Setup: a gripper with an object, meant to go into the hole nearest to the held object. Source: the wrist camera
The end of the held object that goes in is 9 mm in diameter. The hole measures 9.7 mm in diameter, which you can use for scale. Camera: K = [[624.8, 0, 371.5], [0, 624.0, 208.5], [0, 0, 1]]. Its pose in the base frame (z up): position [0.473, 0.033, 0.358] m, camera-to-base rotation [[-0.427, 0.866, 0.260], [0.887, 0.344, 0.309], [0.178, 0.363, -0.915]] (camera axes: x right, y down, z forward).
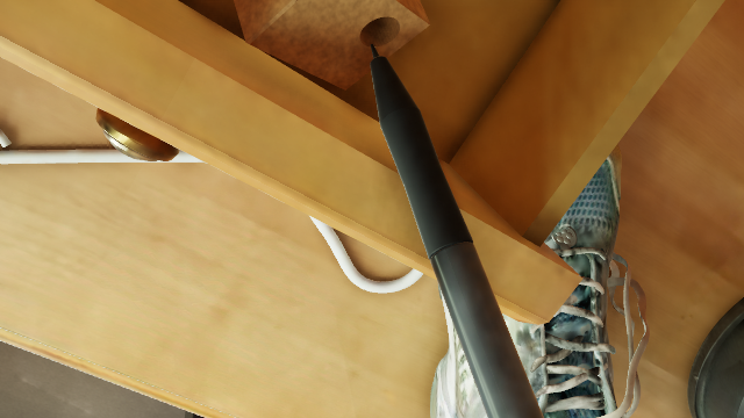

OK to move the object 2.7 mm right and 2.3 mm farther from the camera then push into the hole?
Yes. It's already straight, so go ahead.

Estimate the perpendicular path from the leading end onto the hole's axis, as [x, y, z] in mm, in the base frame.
[-1.1, 3.2, -1.2]

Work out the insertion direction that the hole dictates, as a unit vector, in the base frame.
[-0.52, -0.45, -0.73]

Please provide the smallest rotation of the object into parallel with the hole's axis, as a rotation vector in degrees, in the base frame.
[0, 0, 0]
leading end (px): x=371, y=44
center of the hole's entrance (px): x=380, y=32
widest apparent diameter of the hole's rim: 43 px
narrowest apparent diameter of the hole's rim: 27 px
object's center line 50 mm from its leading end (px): x=452, y=246
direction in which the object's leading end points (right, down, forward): [-0.31, -0.87, 0.38]
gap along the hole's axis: 3.8 mm
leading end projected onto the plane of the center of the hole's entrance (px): x=366, y=31
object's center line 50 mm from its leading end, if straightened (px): x=450, y=246
